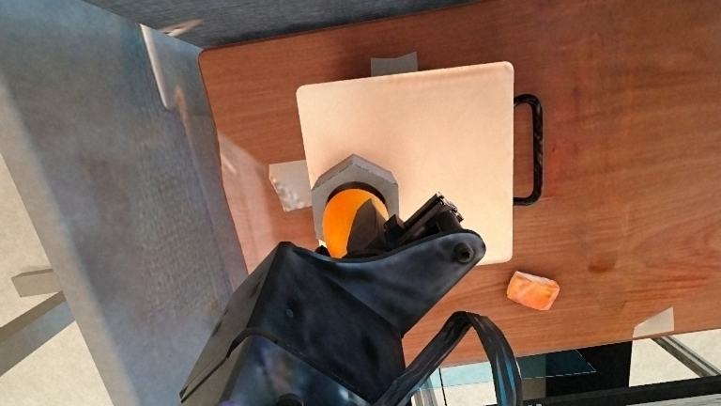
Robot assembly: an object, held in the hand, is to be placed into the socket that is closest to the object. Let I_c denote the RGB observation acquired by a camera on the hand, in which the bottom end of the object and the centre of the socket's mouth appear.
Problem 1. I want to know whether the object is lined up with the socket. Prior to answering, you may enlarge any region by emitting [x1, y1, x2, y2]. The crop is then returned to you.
[290, 150, 400, 260]
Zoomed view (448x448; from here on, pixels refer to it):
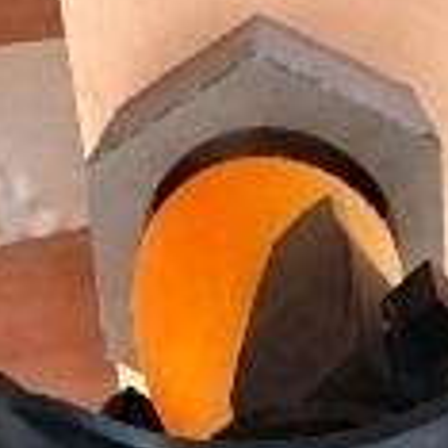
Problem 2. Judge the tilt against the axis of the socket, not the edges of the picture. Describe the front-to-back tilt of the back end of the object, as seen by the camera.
Leaning away from the camera
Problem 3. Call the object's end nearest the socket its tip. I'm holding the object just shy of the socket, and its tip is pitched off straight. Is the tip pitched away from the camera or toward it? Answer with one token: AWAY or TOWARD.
TOWARD
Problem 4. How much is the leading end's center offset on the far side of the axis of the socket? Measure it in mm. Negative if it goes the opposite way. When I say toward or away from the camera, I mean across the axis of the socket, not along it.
1.5
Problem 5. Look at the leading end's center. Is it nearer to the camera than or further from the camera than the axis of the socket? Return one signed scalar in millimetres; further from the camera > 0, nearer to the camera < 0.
1.5
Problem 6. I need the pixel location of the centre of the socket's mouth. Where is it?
(269, 253)
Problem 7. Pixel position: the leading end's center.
(268, 277)
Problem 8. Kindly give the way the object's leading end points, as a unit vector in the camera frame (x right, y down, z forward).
[0.01, -0.36, 0.93]
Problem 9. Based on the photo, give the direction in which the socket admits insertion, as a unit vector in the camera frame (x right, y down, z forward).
[-0.01, -0.27, 0.96]
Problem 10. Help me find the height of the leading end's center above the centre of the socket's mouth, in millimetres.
6.6
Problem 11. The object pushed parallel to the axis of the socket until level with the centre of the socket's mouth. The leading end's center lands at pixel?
(268, 263)
